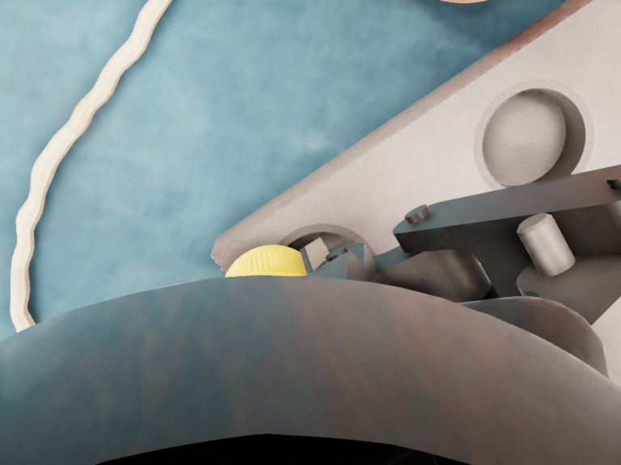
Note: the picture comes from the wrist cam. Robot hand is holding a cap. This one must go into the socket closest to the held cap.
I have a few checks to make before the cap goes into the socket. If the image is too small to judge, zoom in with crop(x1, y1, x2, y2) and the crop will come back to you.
crop(90, 95, 460, 465)
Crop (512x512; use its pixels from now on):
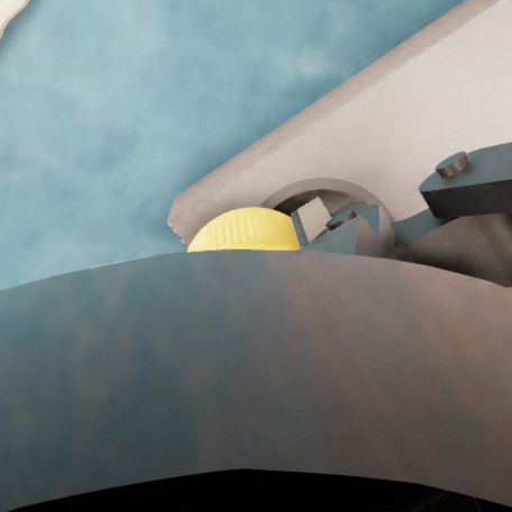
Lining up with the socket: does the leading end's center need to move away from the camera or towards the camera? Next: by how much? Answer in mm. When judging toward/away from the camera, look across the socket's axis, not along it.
0.5 mm towards
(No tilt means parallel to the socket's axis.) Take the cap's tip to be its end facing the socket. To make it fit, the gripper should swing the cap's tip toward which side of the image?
Right
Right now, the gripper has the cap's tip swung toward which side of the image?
Left
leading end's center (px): (252, 273)
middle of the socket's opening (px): (321, 256)
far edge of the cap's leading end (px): (260, 336)
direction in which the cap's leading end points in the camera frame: [-0.12, -0.26, 0.96]
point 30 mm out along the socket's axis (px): (334, 313)
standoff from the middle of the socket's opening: 4.4 mm
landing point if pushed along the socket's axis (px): (252, 266)
